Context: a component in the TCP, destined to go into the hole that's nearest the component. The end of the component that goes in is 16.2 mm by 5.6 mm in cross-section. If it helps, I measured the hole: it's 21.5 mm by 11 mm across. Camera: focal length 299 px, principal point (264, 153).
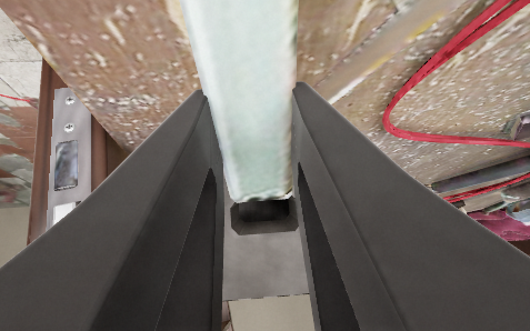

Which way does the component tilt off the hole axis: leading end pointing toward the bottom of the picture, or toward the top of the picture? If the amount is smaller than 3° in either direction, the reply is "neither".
Down
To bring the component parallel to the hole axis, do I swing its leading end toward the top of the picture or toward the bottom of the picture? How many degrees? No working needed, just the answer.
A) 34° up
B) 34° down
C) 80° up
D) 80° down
A
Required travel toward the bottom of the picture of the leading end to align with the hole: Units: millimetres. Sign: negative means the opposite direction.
7
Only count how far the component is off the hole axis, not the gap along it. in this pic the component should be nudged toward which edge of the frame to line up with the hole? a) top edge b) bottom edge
b
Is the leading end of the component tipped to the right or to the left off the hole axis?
Right
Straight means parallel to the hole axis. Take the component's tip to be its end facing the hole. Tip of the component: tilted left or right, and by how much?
Right by 4°
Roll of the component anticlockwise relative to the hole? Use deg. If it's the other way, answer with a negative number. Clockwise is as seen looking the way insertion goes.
0
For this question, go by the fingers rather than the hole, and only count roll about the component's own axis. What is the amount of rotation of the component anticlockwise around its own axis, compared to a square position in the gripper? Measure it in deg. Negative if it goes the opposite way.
1
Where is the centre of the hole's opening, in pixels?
(265, 215)
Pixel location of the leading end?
(261, 192)
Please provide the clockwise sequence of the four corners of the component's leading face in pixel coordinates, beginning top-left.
(230, 185), (290, 180), (293, 198), (230, 203)
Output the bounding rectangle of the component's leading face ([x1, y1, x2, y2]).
[230, 180, 293, 203]
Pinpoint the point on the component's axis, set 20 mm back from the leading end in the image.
(255, 139)
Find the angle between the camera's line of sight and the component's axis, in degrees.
34°
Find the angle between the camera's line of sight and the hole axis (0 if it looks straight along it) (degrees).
5°
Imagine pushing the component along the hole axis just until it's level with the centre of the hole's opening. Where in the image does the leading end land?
(261, 191)
